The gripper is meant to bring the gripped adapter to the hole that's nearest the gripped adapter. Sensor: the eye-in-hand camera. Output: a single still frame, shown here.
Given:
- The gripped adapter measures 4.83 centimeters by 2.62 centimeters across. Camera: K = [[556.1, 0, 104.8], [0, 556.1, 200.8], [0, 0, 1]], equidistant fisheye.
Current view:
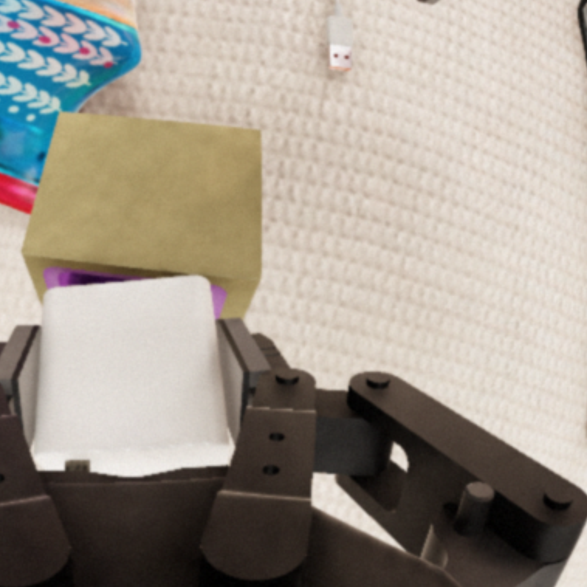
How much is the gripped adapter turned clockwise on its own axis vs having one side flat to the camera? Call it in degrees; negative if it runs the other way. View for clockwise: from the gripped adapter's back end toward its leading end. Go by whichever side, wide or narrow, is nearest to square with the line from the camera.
-5.3
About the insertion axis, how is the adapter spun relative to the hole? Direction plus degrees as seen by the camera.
CCW 6.0°
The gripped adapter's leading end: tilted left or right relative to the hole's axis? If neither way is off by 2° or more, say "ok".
left
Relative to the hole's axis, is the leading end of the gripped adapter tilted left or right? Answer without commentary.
left
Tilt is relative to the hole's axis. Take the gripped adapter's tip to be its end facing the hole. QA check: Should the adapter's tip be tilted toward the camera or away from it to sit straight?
The tip should be tilted 9.0° toward the camera.
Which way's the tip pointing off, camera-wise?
Away from the camera.
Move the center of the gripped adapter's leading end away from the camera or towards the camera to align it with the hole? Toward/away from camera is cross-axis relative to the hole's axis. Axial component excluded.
away
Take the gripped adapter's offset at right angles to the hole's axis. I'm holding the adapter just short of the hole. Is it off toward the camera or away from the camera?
It's off toward the camera.
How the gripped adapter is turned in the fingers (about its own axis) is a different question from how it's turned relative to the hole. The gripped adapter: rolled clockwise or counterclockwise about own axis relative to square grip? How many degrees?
counterclockwise, 5.5°
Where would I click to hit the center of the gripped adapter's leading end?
[128, 304]
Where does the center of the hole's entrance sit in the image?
[133, 298]
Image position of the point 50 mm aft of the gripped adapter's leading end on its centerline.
[133, 467]
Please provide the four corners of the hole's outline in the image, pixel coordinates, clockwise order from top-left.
[55, 270], [213, 288], [203, 322], [65, 305]
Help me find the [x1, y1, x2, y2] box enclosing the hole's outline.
[55, 270, 213, 322]
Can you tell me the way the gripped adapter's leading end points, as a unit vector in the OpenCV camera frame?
[0.00, -0.74, 0.68]
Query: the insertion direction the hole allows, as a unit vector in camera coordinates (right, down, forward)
[0.16, -0.82, 0.55]
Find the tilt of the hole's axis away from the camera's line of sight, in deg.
66.1°
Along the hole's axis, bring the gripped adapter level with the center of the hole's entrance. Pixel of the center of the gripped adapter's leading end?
[133, 273]
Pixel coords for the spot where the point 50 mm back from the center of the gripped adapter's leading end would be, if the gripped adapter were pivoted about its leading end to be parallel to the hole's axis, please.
[102, 471]
